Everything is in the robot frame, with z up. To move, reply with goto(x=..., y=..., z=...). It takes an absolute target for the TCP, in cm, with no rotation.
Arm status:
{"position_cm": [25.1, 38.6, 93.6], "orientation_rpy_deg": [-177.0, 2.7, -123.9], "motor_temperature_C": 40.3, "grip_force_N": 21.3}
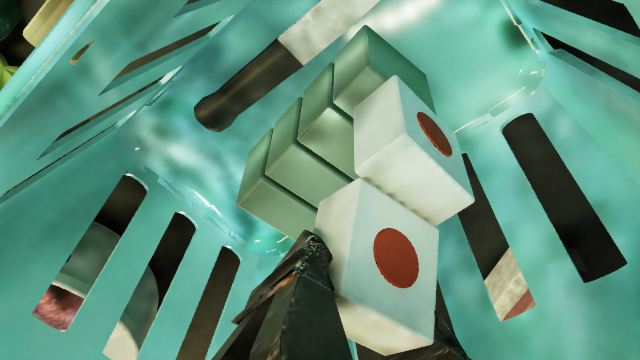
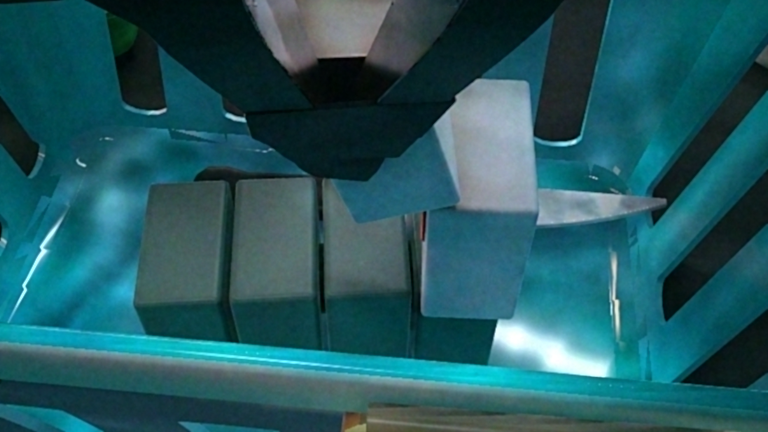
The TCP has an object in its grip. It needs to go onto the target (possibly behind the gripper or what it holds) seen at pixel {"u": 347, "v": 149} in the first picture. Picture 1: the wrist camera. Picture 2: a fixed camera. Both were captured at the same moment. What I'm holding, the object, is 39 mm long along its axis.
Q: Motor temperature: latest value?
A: 40.3 C
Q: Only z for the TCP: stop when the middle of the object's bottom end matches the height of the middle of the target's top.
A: goto(x=25.1, y=38.6, z=89.7)
